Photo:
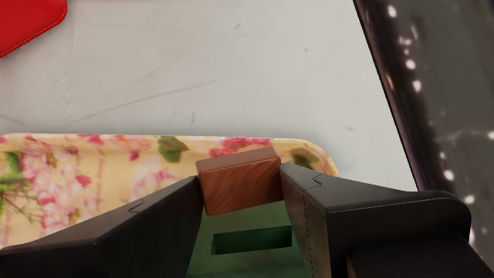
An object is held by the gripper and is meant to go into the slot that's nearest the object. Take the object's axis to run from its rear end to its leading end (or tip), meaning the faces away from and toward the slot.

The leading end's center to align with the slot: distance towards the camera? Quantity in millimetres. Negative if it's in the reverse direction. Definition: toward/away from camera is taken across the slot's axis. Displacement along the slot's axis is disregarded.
-0.3
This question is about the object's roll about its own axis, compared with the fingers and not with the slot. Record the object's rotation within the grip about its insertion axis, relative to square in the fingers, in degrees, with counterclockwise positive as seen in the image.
+12°
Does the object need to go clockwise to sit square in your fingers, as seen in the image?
Yes
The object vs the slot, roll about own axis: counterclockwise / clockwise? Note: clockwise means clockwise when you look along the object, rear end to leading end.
counterclockwise
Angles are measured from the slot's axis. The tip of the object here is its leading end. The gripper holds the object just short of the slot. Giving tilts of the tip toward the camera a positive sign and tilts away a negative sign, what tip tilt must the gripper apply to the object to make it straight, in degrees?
-5°
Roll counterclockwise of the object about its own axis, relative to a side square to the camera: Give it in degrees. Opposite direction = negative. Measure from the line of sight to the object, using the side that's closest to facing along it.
5
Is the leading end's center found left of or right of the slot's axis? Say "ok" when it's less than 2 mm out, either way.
ok
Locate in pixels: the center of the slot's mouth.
[251, 239]
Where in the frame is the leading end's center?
[245, 204]
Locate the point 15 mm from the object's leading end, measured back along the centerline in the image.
[239, 171]
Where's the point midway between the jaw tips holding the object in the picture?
[245, 176]
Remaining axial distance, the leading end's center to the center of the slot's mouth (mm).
17.6 mm
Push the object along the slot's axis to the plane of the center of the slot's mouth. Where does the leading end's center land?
[251, 240]
